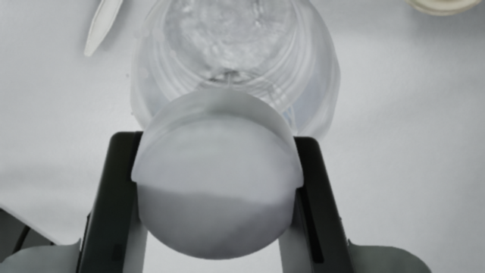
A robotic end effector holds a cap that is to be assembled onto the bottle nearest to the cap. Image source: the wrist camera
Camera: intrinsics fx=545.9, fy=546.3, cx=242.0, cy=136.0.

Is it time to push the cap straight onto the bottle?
No. Tilt the cap's rear end 7.0° toward the camera, pivoting on its leading end. Move the cap 4.4 mm right. Then push it straight on.
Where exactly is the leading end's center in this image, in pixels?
[218, 159]
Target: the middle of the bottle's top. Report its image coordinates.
[240, 140]
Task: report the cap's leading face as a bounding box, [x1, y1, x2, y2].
[138, 86, 296, 222]
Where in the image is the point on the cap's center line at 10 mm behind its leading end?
[217, 187]
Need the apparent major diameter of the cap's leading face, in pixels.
157
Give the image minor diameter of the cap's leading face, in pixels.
137
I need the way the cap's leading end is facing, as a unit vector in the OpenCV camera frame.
[-0.04, -0.45, 0.89]
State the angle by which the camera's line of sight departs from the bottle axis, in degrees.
20.6
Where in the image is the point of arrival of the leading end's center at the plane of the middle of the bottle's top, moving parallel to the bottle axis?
[218, 140]
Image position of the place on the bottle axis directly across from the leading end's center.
[241, 158]
